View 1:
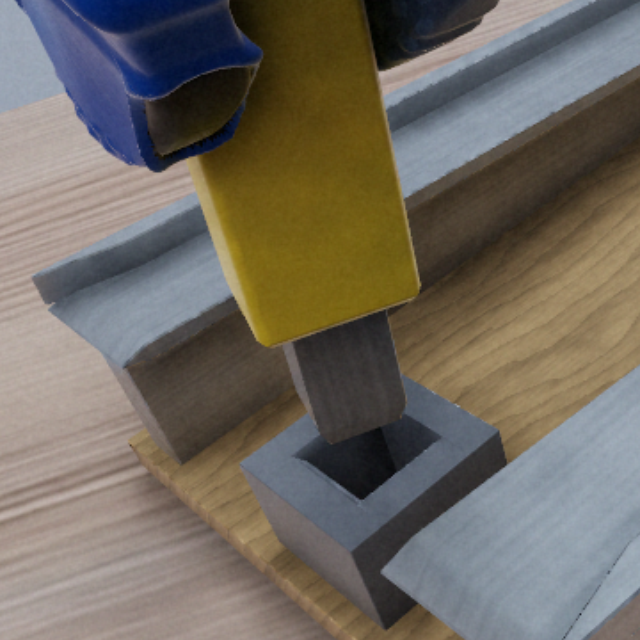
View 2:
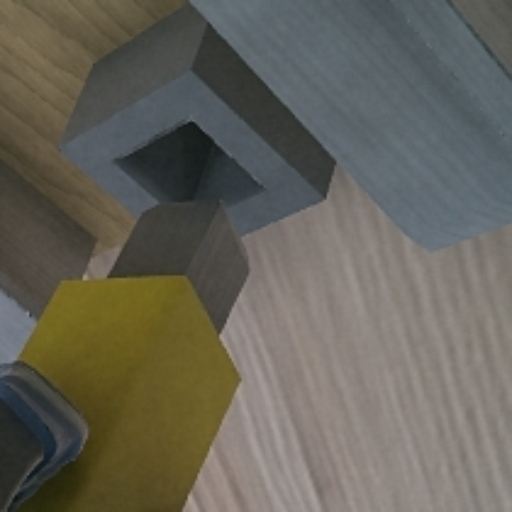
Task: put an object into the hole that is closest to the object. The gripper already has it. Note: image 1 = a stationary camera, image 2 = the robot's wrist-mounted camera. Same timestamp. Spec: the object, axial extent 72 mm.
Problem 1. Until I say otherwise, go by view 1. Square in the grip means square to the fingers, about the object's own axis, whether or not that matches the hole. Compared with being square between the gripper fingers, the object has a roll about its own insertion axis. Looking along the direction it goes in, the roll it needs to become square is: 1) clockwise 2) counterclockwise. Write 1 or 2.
2

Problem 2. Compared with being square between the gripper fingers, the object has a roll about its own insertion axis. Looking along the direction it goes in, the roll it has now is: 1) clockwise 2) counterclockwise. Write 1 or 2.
1

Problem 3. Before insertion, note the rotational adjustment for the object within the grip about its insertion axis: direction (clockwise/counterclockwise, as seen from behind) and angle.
Counterclockwise, 22°

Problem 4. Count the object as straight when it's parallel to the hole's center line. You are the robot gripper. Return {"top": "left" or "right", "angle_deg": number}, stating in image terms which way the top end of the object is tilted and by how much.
{"top": "right", "angle_deg": 5}

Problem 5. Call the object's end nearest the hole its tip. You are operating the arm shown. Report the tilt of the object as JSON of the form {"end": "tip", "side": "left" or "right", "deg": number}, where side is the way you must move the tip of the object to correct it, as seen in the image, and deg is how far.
{"end": "tip", "side": "right", "deg": 5}

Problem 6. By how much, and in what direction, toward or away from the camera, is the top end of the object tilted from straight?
5° away from the camera

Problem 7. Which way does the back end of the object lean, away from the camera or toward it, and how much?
Away from the camera, 5 degrees.

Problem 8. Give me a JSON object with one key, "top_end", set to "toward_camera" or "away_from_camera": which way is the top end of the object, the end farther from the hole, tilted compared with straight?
{"top_end": "away_from_camera"}

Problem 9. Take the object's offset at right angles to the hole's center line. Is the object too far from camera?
No

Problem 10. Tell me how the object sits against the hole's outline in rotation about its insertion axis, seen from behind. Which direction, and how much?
Clockwise, 19 degrees

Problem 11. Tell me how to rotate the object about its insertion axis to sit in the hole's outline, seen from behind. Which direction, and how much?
Counterclockwise, 19 degrees
